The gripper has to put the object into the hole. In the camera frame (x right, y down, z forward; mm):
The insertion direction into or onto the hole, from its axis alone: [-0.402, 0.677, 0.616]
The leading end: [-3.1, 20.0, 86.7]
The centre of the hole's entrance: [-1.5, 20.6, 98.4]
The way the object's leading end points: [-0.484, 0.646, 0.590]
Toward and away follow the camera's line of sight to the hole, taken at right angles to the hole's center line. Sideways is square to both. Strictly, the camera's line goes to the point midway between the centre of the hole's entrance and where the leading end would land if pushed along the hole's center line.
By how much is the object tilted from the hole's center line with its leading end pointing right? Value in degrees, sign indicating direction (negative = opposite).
-5

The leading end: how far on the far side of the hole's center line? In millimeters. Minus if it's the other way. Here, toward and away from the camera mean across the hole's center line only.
-10

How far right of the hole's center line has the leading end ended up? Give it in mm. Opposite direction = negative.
0
